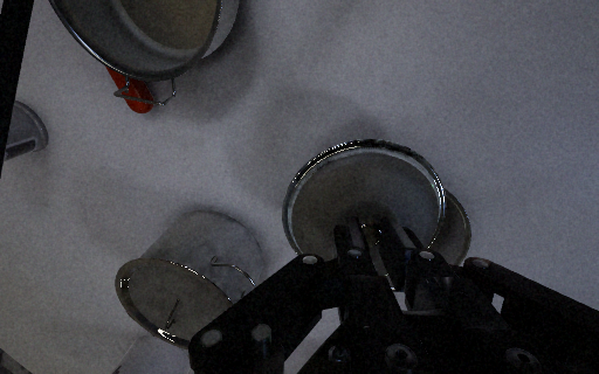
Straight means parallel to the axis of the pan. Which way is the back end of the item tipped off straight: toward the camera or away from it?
The back end is tipped toward the camera.

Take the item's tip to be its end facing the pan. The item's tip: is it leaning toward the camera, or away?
away

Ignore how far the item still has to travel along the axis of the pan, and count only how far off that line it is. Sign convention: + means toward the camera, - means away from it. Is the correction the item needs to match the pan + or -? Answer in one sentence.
The correction is -.

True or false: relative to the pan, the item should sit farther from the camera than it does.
True

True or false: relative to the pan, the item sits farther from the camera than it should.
False

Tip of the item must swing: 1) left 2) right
2

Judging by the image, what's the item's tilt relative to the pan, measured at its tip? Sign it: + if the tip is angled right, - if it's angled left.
-12°

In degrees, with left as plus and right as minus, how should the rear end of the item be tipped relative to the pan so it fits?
+12°

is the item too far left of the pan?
yes
